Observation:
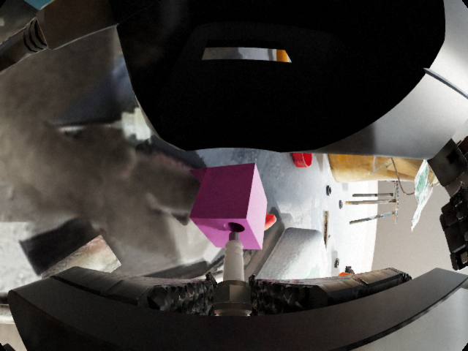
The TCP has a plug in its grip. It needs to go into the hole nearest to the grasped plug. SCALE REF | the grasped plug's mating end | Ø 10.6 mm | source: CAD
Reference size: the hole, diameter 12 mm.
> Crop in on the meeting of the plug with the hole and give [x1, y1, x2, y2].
[210, 200, 310, 300]
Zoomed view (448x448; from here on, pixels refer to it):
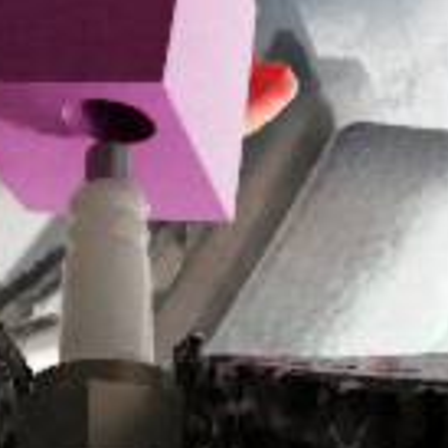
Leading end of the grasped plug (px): (108, 150)
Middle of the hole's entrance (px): (109, 122)
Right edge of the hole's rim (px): (155, 131)
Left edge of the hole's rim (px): (62, 113)
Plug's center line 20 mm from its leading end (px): (106, 288)
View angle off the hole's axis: 63 degrees
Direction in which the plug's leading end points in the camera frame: [0.01, -0.64, 0.77]
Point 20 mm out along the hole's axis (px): (79, 269)
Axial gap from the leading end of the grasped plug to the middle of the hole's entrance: 1.9 mm
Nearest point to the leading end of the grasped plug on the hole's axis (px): (106, 135)
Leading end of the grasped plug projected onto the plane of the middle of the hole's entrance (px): (110, 138)
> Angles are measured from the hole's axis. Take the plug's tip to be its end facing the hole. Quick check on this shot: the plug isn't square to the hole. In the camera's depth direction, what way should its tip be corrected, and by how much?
Toward the camera, 9°
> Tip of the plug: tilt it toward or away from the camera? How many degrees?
Toward, 9°
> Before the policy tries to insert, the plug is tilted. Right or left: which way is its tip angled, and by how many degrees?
Left, 9 degrees
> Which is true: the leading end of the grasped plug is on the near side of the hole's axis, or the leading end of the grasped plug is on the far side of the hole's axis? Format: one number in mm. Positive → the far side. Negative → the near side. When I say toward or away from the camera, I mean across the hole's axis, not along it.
4.4
